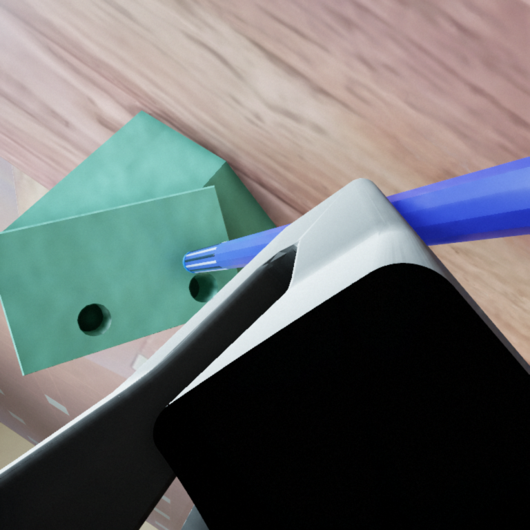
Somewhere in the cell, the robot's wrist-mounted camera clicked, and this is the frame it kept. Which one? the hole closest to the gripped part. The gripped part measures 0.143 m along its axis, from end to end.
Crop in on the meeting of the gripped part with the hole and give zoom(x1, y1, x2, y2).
zoom(130, 200, 270, 340)
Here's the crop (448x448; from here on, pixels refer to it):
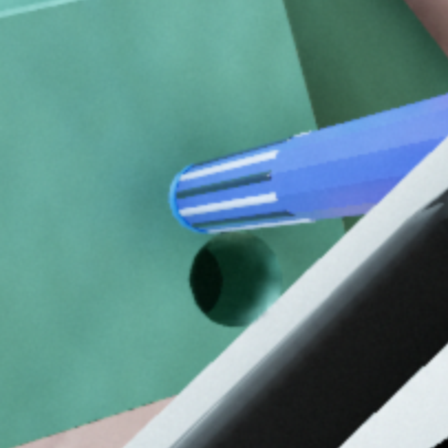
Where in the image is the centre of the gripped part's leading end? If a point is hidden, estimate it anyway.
[200, 198]
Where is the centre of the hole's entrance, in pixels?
[236, 279]
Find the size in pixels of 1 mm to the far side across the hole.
9.9
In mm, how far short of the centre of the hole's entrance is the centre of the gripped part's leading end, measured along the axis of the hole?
2.6 mm
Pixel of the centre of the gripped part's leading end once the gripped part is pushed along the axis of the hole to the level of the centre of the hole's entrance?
[193, 199]
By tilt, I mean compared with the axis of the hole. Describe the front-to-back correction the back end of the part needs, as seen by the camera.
Leaning away from the camera
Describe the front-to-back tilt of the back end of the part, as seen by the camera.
Leaning toward the camera
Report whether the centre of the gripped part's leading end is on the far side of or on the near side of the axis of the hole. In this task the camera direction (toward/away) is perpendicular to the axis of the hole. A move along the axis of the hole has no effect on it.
Near side
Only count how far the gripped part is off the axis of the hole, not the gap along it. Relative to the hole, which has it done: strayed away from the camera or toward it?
toward
